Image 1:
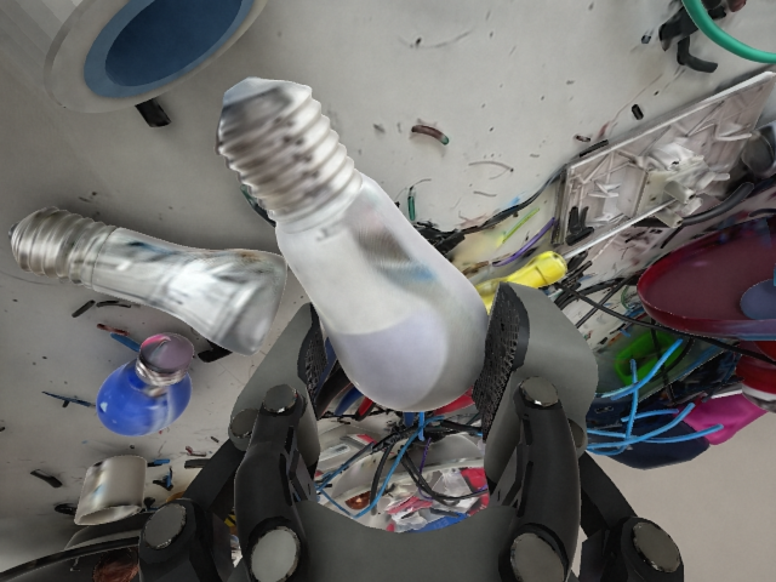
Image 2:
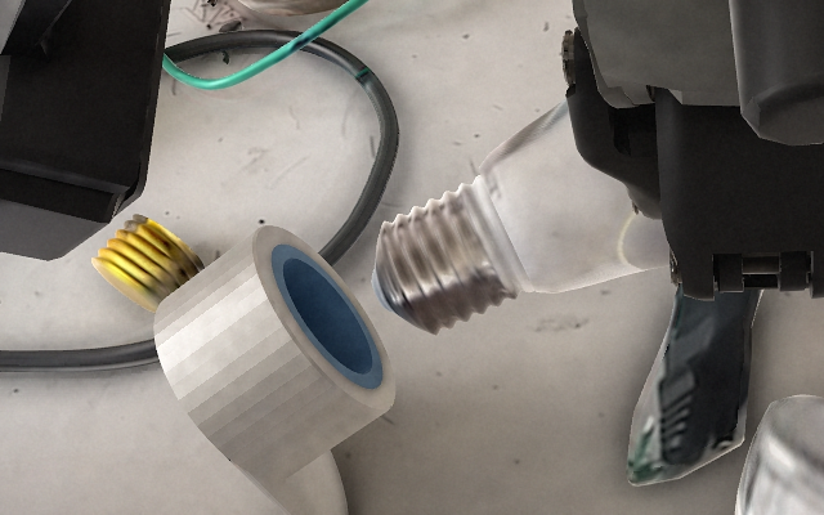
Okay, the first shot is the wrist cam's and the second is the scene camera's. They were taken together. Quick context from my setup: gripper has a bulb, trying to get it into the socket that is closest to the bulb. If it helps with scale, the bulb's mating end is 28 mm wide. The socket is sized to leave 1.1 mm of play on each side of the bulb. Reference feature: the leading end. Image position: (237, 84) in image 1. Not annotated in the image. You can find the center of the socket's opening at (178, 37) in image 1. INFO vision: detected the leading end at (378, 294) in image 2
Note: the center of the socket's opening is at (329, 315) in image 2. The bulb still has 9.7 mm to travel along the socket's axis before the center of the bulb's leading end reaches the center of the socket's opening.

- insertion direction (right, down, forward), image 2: [-0.79, 0.56, 0.23]
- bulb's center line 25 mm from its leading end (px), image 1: (305, 181)
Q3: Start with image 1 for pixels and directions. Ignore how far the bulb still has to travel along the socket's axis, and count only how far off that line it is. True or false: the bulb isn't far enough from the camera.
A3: False
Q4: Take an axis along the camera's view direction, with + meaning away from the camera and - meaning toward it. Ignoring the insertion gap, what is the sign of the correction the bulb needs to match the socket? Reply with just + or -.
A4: -
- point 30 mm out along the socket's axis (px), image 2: (440, 236)
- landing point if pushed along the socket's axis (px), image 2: (343, 318)
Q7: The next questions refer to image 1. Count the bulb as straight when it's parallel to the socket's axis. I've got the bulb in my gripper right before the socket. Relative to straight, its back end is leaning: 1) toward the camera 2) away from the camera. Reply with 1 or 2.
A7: 2
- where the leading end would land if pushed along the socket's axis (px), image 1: (202, 36)
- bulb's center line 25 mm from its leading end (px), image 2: (480, 245)
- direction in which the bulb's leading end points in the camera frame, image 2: [-0.90, 0.42, 0.11]
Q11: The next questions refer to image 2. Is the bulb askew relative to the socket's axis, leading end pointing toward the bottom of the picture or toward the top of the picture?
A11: up
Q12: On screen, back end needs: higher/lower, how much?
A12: Higher, 10°
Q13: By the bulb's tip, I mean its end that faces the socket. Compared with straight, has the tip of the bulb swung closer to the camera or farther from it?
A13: closer
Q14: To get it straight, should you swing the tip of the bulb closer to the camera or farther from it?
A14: farther
